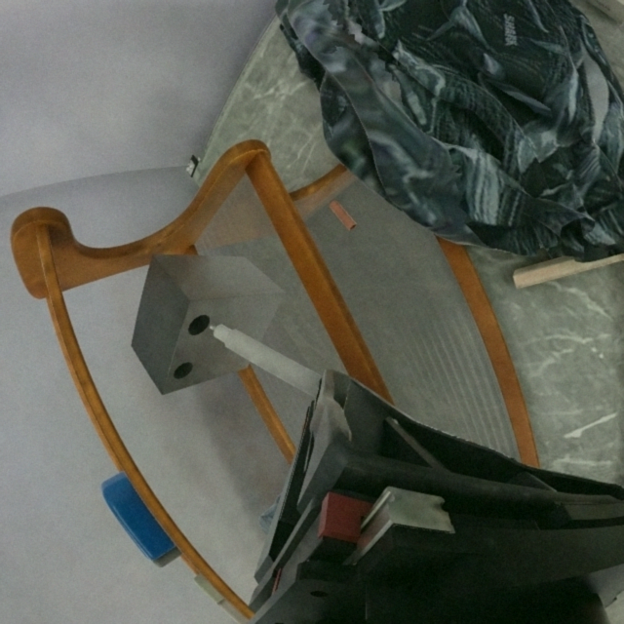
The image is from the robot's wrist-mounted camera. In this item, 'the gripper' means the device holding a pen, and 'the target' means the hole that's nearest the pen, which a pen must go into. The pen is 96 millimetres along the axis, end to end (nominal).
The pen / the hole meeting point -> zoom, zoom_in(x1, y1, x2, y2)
zoom_in(150, 280, 280, 410)
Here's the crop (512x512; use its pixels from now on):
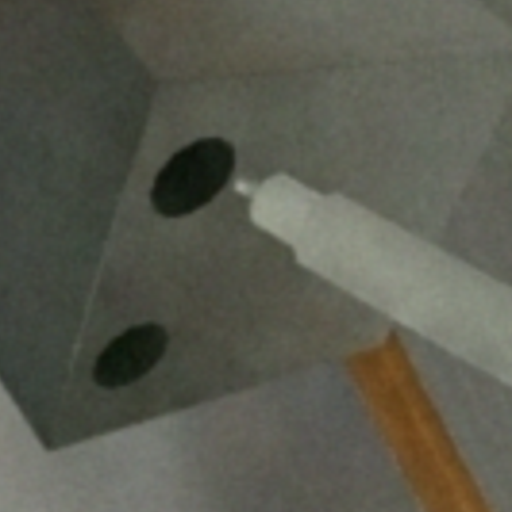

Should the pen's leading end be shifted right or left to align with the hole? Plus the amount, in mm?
4.3 mm left

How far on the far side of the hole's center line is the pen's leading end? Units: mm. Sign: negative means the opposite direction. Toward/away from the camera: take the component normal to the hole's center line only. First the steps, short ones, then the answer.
Leading end at [237, 180], hole at [193, 178]
Gap along the axis ≈ 8.9 mm
Pushed straight in, it lands at [201, 138]
Its miss has a component of 25.1 px to the near side
Scale that way ≈ 4.36 px/mm
Offset = 25.1 / 4.36 = 5.8 mm
=> -5.8

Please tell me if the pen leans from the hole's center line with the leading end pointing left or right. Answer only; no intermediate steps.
Left

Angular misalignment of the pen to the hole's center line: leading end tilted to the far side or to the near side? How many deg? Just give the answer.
2 degrees to the far side

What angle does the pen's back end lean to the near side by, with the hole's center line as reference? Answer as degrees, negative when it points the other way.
2

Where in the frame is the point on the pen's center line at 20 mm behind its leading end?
[357, 250]

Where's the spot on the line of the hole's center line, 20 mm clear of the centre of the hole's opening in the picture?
[277, 275]

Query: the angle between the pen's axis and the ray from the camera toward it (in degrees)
56

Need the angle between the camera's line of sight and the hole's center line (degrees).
55

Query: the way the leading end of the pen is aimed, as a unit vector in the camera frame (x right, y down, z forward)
[-0.86, -0.40, 0.32]

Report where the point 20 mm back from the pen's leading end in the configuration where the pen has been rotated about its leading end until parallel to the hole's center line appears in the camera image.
[330, 283]

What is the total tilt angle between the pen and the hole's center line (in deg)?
15
